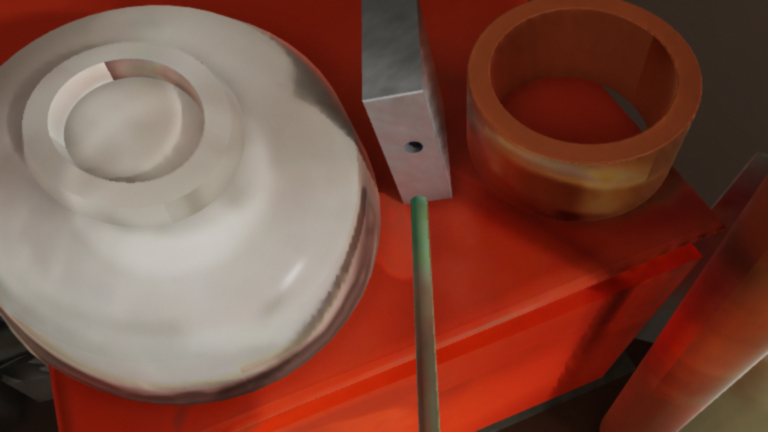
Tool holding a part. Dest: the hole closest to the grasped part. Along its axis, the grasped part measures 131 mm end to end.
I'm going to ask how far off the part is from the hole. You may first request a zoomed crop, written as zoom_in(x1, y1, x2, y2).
zoom_in(360, 120, 540, 300)
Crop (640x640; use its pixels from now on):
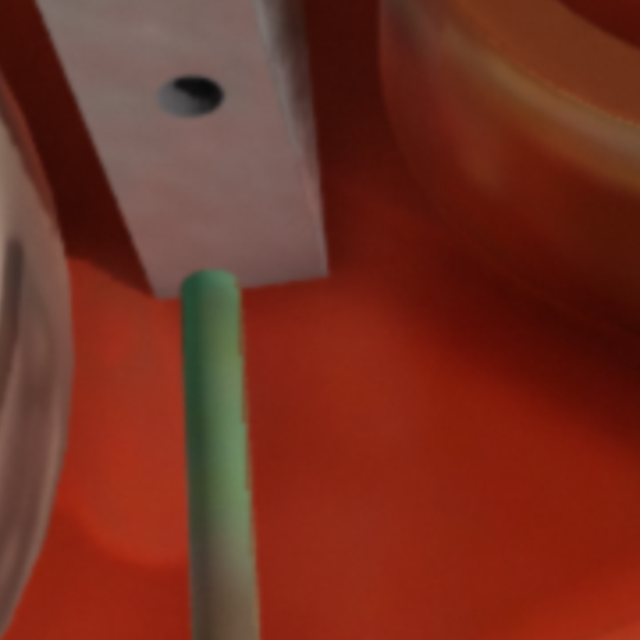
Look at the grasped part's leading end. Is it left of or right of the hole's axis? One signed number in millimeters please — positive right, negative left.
+1.0
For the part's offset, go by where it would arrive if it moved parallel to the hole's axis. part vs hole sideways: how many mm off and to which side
1.0 mm, right
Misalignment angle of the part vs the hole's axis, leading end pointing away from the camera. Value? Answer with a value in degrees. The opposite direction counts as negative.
+4
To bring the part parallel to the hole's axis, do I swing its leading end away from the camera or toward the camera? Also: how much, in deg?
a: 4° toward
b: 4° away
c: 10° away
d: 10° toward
a
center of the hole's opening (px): (190, 96)
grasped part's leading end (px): (210, 285)
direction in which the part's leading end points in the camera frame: [-0.01, -0.82, 0.57]
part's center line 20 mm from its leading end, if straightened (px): (219, 448)
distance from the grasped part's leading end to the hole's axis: 1.1 mm
